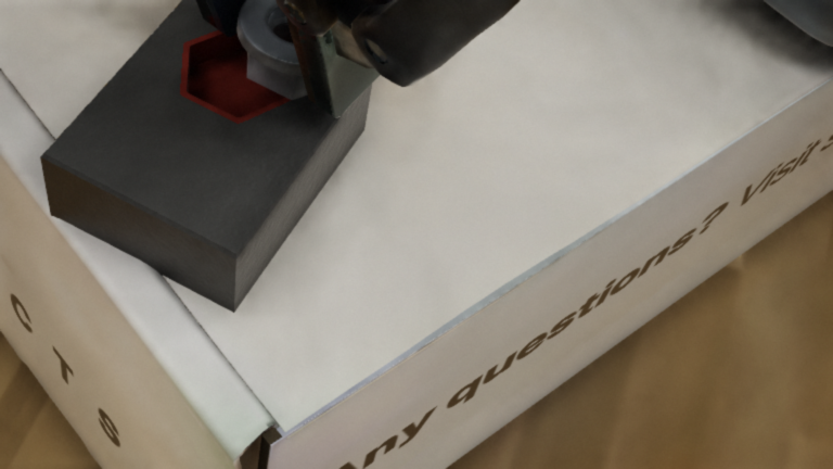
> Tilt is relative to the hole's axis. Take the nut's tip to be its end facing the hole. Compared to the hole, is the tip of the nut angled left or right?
Left.
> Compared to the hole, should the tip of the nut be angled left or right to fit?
Right.
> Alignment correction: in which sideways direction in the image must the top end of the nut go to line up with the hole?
Left
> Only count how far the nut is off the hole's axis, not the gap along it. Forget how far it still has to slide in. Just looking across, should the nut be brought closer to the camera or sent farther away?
farther away
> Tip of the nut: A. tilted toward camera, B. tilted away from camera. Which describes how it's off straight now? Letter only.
A
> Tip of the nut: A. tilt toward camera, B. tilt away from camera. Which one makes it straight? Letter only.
B
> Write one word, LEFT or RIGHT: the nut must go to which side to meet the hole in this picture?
LEFT
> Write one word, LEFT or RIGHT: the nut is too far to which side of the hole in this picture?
RIGHT
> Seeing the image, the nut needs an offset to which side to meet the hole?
The left
